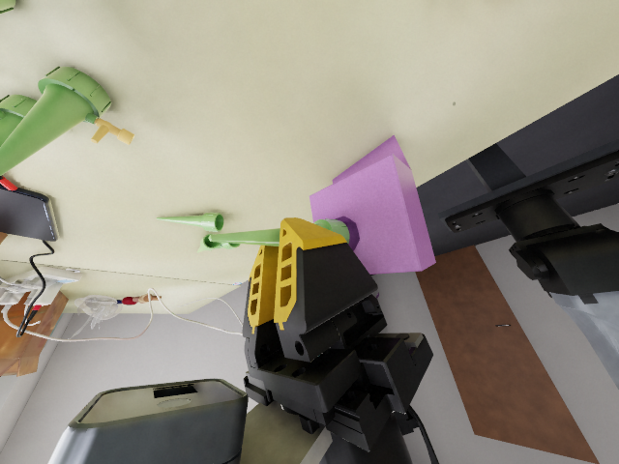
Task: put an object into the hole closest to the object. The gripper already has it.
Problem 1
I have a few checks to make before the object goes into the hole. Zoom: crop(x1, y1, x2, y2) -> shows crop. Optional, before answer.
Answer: crop(200, 110, 410, 320)
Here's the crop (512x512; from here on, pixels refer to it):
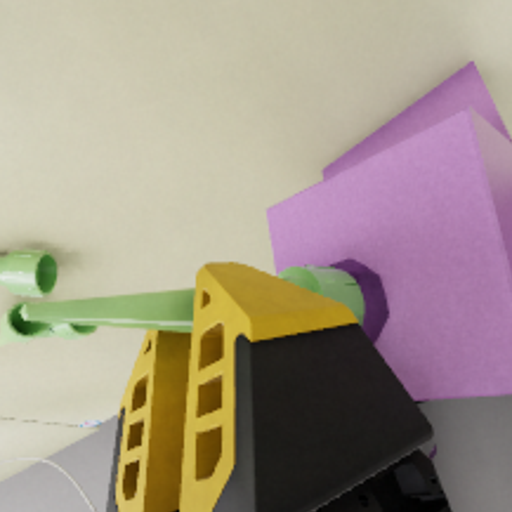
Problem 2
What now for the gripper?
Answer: Swing the object's back end 6 degrees towards the camera, pivoting on its leading end. Move the object 0.28 cm towards the camera. Then slide it straight in.
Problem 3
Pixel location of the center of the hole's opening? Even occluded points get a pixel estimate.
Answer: [344, 307]
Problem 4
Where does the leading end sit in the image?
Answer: [332, 308]
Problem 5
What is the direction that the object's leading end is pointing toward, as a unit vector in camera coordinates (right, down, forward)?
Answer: [0.77, 0.01, 0.64]
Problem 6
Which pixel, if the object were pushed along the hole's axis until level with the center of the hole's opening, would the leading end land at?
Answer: [338, 308]
